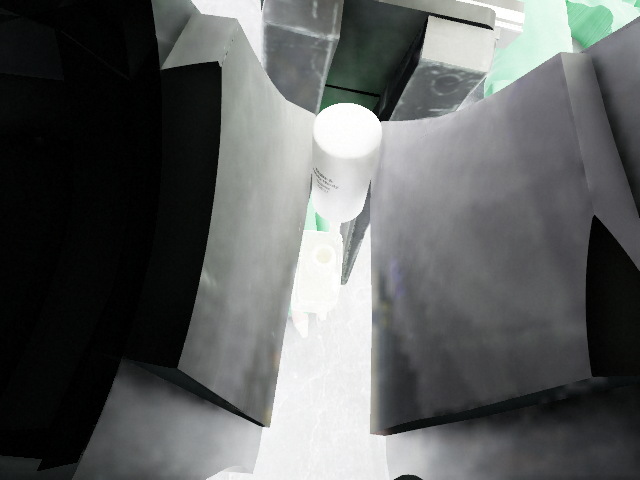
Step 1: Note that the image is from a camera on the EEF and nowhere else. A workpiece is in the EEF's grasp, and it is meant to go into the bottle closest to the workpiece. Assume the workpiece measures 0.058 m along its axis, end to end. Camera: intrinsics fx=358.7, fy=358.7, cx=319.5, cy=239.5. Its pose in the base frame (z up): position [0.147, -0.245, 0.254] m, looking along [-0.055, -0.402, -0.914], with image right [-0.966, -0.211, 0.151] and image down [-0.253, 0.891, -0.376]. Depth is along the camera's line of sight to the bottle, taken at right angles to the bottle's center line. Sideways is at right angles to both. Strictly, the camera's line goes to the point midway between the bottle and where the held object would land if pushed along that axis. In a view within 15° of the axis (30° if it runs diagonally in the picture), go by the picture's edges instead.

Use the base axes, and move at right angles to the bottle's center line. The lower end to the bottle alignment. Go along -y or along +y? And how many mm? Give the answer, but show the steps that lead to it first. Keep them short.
Move right ≈ -0.2 mm, along [-0.98, 0.21, 0.00]
Move farther from the camera ≈ 0.3 mm, along [-0.21, -0.98, 0.00]
y: -0.2 × 0.21 + 0.3 × -0.98 = -0.3 mm
Answer: -y, 0.3 mm

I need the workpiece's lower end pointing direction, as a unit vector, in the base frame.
[-0.13, -0.01, -0.99]

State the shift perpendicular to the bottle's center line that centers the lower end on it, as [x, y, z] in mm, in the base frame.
[0.1, -0.3, 0.0]

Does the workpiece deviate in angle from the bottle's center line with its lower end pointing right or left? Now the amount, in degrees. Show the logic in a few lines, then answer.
Lower end at [333, 236]
50 mm back along its center line: [344, 151]
If it were straight, that would be at [372, 156]
The difference has a component of 27.1 px left
At about 4.17 px/mm, that's 27.1 / 4.17 = 6.5 mm
Its upper end leans asin(6.5 / 50) = 7° that way, so its lower end points right
Answer: right, 7 degrees

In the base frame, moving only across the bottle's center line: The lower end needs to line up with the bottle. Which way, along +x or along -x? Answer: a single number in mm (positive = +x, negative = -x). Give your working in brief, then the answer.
Move right ≈ -0.2 mm, along [-0.98, 0.21, 0.00]
Move farther from the camera ≈ 0.3 mm, along [-0.21, -0.98, 0.00]
x: -0.2 × -0.98 + 0.3 × -0.21 = 0.1 mm
Answer: 0.1

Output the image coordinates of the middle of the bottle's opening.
[323, 255]

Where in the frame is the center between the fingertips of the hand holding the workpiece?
[348, 113]

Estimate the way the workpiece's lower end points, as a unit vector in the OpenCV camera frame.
[-0.02, 0.40, 0.92]

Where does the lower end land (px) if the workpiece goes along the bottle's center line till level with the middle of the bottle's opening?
[323, 256]
